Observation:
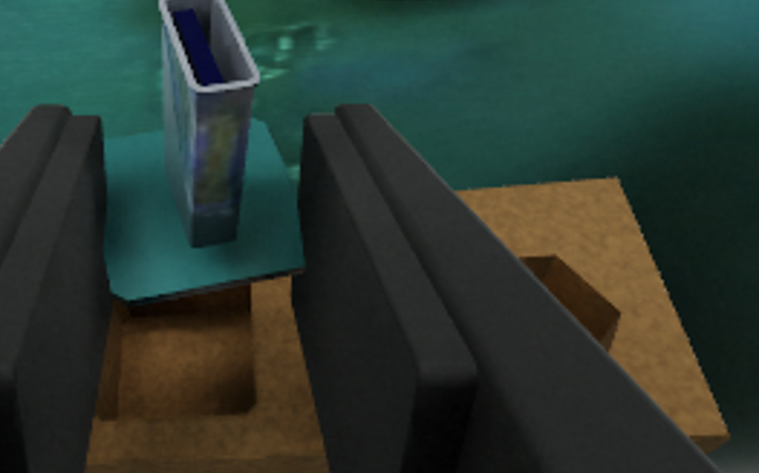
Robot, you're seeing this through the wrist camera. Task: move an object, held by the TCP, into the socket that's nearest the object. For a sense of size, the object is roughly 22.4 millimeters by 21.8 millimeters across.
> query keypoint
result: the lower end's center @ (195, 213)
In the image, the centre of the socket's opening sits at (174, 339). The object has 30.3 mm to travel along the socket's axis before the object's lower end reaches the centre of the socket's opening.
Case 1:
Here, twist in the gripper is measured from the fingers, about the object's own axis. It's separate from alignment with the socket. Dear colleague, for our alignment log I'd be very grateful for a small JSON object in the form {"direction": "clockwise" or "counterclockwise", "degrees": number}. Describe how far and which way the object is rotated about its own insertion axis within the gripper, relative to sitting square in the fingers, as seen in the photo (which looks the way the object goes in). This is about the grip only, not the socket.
{"direction": "counterclockwise", "degrees": 14}

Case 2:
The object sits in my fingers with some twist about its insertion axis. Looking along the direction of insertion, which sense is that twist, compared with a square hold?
Counterclockwise

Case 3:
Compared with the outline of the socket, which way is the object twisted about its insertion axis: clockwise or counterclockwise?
It's twisted counterclockwise.

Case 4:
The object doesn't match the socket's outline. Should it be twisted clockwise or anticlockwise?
clockwise

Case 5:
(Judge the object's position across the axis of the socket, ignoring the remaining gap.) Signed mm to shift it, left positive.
7.1 mm

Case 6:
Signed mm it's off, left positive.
-7.1 mm

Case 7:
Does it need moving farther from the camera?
Yes.

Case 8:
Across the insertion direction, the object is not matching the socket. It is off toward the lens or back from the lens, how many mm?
Toward the lens, 2.1 mm.

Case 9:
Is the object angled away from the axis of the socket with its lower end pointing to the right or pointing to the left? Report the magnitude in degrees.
10° left

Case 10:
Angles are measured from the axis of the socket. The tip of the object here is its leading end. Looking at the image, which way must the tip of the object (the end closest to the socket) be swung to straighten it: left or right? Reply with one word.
right

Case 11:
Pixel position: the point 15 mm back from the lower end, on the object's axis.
(199, 109)

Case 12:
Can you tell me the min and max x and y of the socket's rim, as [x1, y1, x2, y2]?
[91, 266, 256, 421]

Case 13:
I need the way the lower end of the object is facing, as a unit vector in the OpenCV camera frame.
[-0.02, 0.61, 0.79]

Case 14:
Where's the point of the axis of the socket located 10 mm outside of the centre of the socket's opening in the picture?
(162, 306)

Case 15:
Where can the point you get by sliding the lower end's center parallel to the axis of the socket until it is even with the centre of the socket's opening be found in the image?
(224, 337)

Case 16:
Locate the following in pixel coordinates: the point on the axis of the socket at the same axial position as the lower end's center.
(129, 218)

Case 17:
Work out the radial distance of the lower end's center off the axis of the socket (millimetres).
7.4
